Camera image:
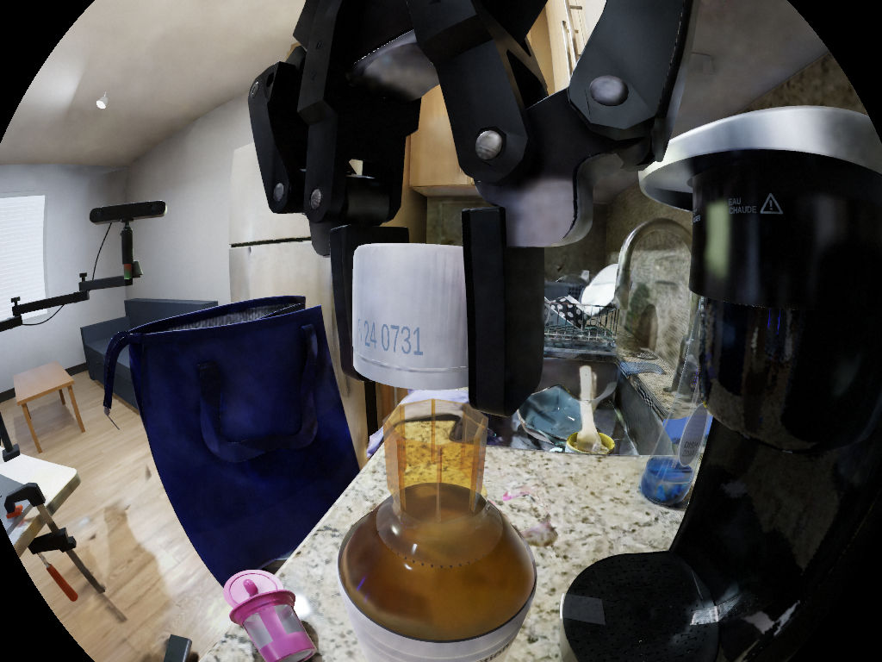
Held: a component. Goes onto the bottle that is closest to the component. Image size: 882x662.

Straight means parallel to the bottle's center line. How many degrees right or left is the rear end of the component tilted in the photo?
2° right.
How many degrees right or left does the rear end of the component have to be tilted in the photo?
2° left.
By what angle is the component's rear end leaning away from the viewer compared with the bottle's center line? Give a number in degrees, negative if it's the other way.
1
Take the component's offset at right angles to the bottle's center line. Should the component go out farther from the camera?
Yes
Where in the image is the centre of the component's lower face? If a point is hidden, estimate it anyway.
[424, 363]
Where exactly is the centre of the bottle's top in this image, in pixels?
[436, 419]
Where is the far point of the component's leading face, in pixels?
[425, 346]
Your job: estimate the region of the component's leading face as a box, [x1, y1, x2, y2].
[353, 346, 494, 390]
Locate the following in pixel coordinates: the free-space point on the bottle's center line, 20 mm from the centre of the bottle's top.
[437, 339]
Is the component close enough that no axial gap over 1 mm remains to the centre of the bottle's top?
No
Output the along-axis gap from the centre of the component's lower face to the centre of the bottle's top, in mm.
15.5 mm
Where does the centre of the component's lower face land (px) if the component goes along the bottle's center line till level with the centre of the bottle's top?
[424, 426]
